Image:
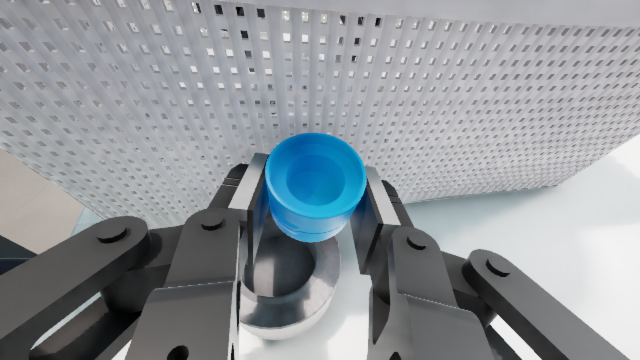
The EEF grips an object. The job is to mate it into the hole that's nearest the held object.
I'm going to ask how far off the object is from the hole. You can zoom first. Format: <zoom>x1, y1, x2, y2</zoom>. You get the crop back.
<zoom>210, 110, 430, 330</zoom>
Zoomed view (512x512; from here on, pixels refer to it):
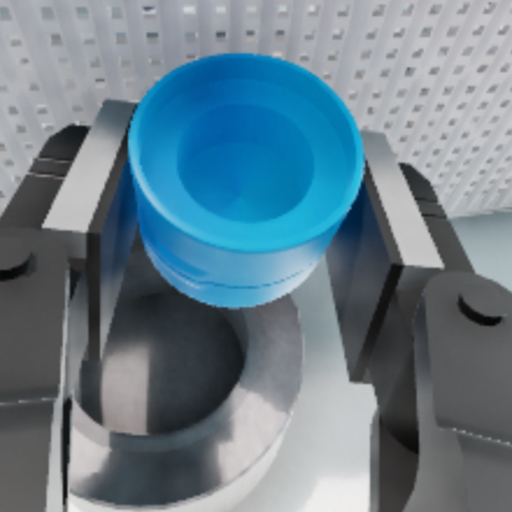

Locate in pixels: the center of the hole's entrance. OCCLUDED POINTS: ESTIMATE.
[158, 339]

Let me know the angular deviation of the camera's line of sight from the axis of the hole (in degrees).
23.2°

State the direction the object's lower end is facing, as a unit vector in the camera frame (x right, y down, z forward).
[-0.12, 0.54, 0.84]

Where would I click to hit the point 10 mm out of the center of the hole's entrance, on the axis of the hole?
[154, 316]

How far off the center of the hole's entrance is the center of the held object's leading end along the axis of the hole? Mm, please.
22.1 mm

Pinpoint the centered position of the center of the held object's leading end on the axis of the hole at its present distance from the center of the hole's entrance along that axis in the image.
[149, 284]

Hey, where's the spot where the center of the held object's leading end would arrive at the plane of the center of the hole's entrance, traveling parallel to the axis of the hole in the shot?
[231, 279]

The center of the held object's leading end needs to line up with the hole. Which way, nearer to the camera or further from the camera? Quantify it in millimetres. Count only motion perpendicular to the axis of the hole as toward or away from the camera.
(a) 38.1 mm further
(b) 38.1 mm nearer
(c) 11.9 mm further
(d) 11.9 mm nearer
d

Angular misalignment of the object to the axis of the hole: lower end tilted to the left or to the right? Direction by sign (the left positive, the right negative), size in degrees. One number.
2.2

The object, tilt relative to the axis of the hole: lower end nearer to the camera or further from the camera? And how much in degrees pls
Further, 7.2°
